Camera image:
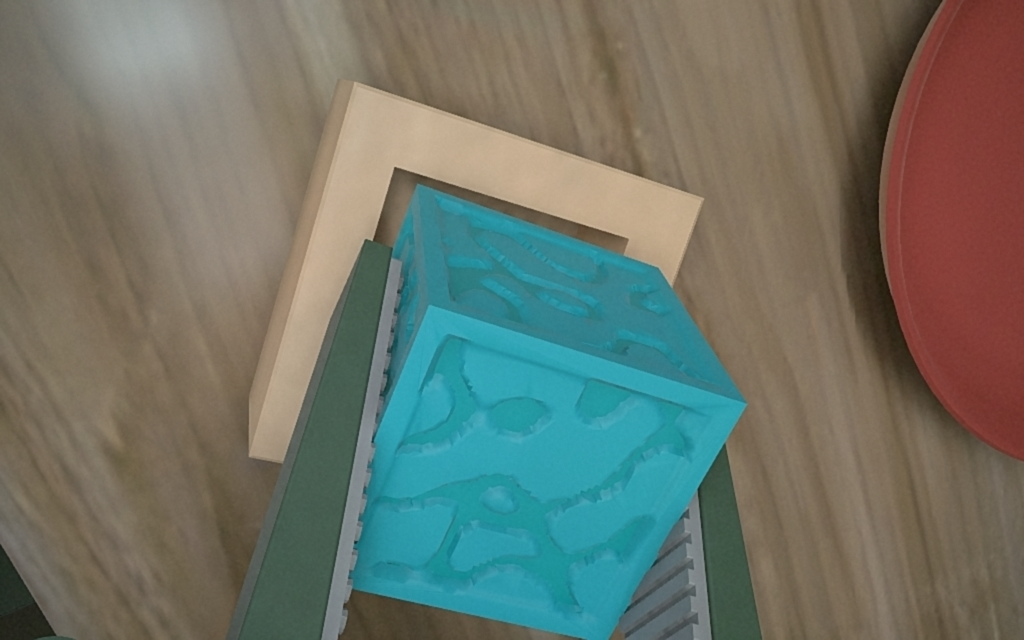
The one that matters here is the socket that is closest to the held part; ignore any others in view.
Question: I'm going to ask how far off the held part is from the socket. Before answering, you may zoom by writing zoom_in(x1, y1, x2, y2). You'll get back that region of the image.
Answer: zoom_in(190, 0, 800, 610)
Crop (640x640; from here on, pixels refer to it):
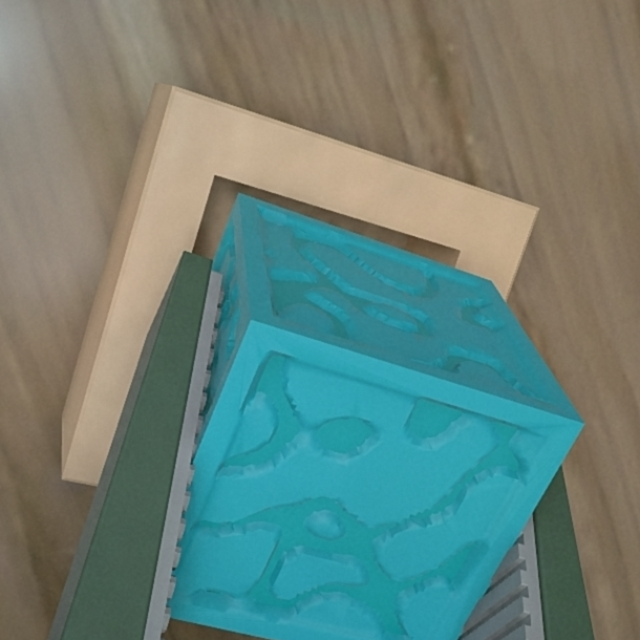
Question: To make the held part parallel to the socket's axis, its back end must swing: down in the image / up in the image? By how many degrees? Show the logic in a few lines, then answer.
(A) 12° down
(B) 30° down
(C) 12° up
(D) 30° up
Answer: Leading end at [318, 354]
50 mm back along its center line: [354, 518]
If it were straight, that would be at [404, 453]
The difference has a component of 64.4 px down in the image
At about 6.46 px/mm, that's 64.4 / 6.46 = 10.0 mm
Its back end leans asin(10.0 / 50) = 12° that way, so its leading end points up in the image
=> C
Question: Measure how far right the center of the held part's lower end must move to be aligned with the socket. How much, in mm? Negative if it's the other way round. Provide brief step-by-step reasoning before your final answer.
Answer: Leading end at [318, 354], socket at [302, 340]
Gap along the axis ≈ 11.3 mm
Pushed straight in, it lands at [304, 339]
Its miss has a component of 1.7 px right
Scale that way ≈ 4.87 px/mm
Offset = 1.7 / 4.87 = 0.3 mm
=> -0.3
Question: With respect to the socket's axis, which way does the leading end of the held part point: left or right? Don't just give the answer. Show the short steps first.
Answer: Leading end at [318, 354]
50 mm back along its center line: [354, 518]
If it were straight, that would be at [404, 453]
The difference has a component of 46.4 px left
At about 6.74 px/mm, that's 46.4 / 6.74 = 6.9 mm
Its back end leans asin(6.9 / 50) = 8° that way, so its leading end points right
=> Right
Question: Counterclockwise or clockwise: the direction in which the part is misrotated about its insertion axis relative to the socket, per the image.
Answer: clockwise
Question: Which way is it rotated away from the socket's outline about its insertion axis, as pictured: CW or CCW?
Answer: CW
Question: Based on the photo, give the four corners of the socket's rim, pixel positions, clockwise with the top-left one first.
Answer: [214, 174], [460, 250], [379, 484], [138, 433]
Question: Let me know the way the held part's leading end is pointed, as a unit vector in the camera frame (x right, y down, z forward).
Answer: [-0.12, -0.45, 0.88]
